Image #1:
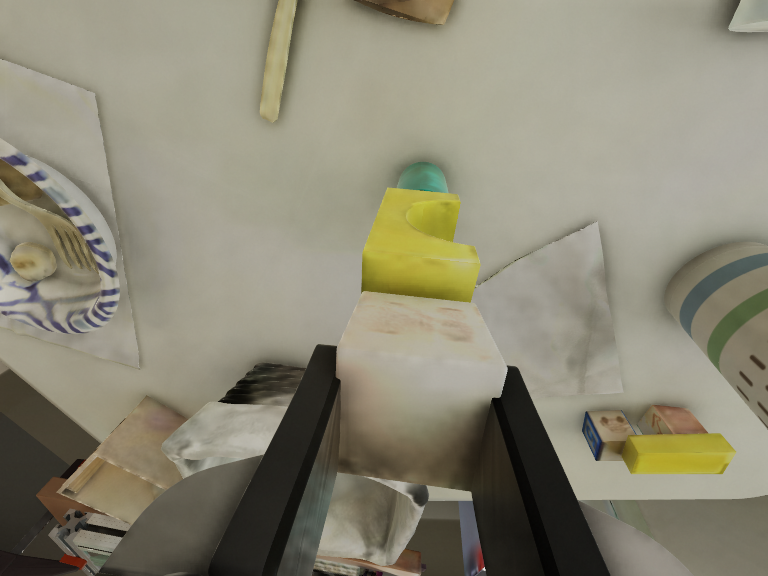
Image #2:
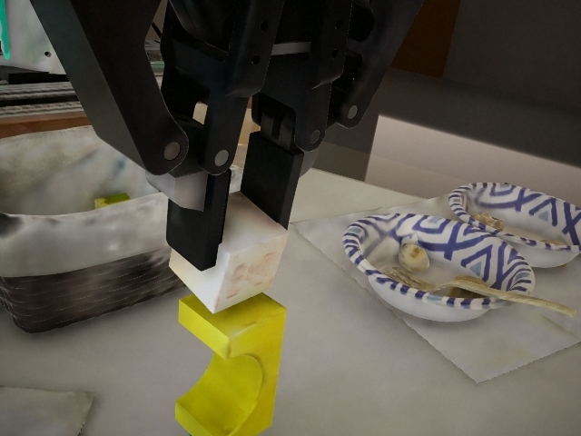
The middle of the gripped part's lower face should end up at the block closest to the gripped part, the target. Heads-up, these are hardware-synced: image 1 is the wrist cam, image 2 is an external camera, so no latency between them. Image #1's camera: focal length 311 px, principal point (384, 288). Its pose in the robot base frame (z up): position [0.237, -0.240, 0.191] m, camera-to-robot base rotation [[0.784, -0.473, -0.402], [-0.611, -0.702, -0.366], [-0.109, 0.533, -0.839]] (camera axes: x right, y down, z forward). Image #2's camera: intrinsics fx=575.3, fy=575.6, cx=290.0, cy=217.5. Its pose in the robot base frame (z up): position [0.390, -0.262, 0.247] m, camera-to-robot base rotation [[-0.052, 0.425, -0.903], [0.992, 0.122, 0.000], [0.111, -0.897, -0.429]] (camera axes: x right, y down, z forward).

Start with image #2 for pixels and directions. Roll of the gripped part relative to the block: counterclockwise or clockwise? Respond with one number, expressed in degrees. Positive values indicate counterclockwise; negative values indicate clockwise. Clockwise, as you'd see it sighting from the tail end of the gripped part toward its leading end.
0

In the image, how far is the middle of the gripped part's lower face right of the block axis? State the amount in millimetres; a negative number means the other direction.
-6

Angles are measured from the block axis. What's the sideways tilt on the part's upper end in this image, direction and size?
Right, 9°

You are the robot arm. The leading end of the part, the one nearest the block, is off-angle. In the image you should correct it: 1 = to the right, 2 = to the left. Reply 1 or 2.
1

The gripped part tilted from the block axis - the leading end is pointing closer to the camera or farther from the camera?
farther

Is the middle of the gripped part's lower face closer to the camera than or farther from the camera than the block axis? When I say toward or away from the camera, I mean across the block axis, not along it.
farther
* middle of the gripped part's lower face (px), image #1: (412, 346)
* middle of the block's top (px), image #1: (414, 304)
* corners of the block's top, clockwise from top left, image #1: (361, 249), (482, 262), (458, 351), (359, 338)
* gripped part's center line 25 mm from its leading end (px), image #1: (411, 412)
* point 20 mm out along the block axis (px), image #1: (411, 357)
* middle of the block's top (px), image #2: (233, 303)
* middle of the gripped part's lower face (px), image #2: (219, 277)
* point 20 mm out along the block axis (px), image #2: (236, 258)
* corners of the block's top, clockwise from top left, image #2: (177, 298), (237, 275), (287, 308), (228, 337)
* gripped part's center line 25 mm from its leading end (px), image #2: (233, 226)
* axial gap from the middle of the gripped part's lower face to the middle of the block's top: 8 mm
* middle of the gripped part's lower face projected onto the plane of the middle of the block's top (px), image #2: (218, 294)
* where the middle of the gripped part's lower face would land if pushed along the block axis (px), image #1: (413, 327)
